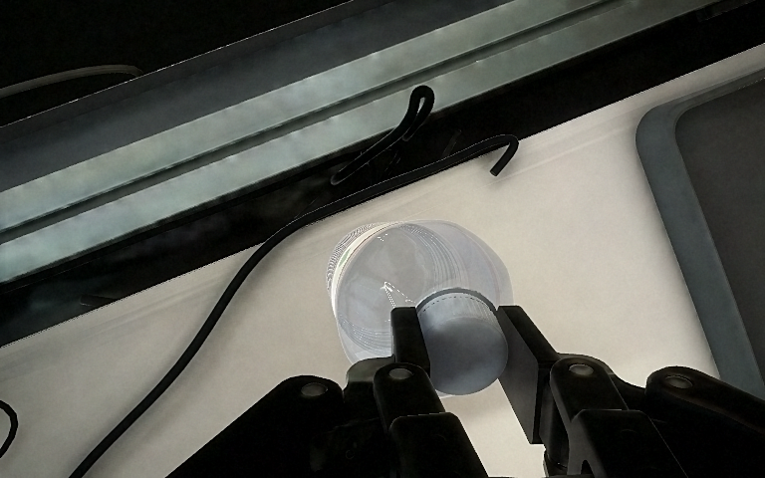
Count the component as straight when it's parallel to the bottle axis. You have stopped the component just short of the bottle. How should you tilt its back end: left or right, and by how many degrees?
Right, 4.2°
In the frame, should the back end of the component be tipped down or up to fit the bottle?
up
